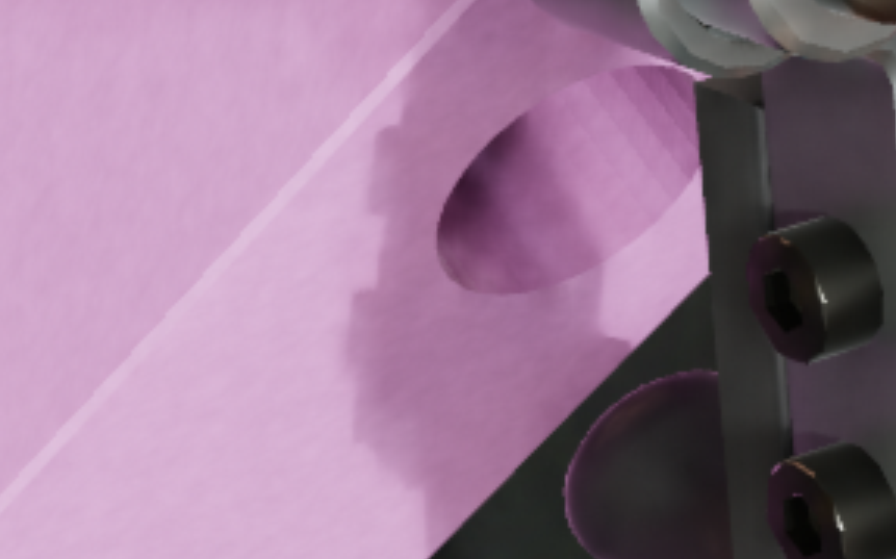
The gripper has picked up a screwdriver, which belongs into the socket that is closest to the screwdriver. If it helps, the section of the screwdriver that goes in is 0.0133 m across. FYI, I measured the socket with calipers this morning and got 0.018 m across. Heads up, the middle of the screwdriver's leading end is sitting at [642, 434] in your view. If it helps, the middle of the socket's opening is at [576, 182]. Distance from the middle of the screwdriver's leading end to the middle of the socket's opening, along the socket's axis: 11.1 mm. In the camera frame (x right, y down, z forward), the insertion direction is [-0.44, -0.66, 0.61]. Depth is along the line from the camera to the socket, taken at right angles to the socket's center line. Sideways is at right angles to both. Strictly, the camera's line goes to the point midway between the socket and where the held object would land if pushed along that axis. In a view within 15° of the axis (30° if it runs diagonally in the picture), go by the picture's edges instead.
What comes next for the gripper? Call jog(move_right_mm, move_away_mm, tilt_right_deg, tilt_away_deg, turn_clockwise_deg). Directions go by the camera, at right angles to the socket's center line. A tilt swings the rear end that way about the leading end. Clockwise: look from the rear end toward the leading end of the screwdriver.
jog(5.2, -8.3, -3, 3, 0)
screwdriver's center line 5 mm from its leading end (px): [691, 496]
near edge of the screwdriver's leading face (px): [608, 388]
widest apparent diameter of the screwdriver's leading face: 214 px
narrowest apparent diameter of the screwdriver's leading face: 112 px
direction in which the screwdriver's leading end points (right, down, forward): [-0.46, -0.59, 0.66]
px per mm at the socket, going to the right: 17.7
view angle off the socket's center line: 58°
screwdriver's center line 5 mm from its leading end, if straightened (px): [688, 501]
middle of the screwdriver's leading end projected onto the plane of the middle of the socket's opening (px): [546, 295]
